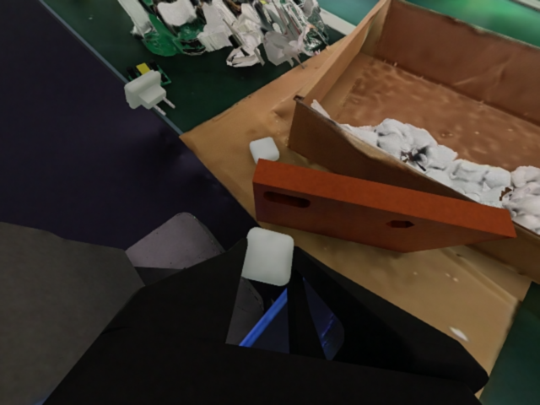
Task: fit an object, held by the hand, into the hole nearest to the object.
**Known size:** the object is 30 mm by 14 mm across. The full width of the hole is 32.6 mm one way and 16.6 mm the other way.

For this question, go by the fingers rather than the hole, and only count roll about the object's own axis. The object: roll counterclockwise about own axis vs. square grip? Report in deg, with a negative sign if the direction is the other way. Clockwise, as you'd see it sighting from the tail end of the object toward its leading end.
+1
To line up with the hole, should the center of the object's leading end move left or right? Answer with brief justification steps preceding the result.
Leading end at (271,232), hole at (286,200)
Gap along the axis ≈ 23.6 mm
Pushed straight in, it lands at (278,200)
Its miss has a component of 7.6 px left
Scale that way ≈ 1.44 px/mm
Offset = 7.6 / 1.44 = 5.3 mm
Final answer: Right
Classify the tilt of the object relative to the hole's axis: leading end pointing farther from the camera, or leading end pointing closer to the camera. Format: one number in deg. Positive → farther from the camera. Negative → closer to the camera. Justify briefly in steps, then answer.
If it were straight, the object would be seen about 78° from end-on
It's seen about 67° from end-on
Its tail end leans 78 - 67 = 11° closer to the camera, so its leading end points farther from the camera
Final answer: +11
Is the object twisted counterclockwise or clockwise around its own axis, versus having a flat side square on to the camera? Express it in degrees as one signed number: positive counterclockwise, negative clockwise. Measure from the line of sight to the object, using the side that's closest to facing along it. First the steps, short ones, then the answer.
Across its leading end, its midline runs from (252,227) to (290,237)
Square to the camera, that would run from (251,229) to (291,236)
So it's rolled about 9° clockwise
Final answer: -9
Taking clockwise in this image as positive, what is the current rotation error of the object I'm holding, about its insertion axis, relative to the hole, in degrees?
+9°
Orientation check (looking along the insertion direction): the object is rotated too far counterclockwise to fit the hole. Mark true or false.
False
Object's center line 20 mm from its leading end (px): (266,263)
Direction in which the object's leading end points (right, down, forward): [0.17, -0.83, 0.54]
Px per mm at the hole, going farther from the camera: 0.6
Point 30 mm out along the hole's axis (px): (278,243)
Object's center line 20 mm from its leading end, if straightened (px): (265,264)
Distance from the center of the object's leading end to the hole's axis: 6.3 mm
